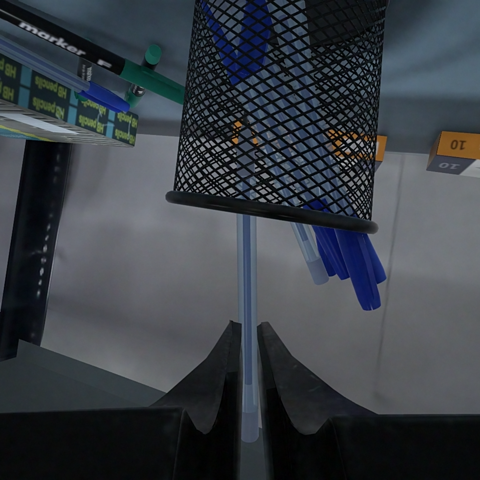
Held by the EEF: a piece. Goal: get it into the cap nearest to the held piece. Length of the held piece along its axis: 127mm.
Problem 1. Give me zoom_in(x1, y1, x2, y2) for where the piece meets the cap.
zoom_in(200, 30, 300, 130)
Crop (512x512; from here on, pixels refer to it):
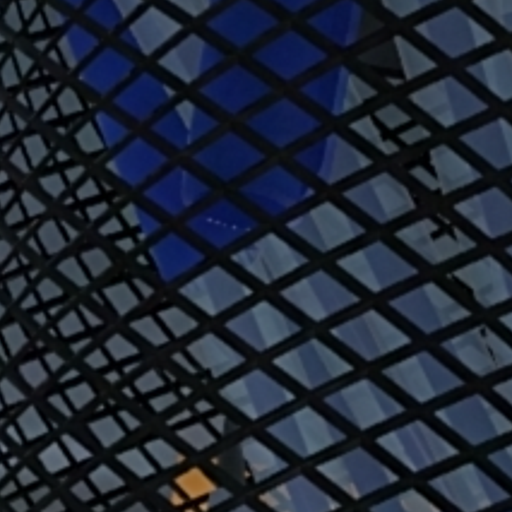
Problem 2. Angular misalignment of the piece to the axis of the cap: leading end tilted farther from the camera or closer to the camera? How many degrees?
farther, 1°
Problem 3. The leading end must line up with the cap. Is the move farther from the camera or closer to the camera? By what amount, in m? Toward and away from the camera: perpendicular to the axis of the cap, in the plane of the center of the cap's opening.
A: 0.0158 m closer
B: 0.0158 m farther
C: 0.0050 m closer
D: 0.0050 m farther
D
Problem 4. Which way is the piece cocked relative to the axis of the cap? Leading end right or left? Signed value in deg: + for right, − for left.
-10
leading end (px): (230, 408)
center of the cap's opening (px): (242, 209)
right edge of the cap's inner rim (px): (292, 217)
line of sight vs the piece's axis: 75°
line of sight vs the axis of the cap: 70°
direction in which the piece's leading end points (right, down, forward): [-0.01, -1.00, -0.06]
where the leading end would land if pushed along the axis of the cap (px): (264, 186)
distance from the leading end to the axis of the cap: 0.0052 m
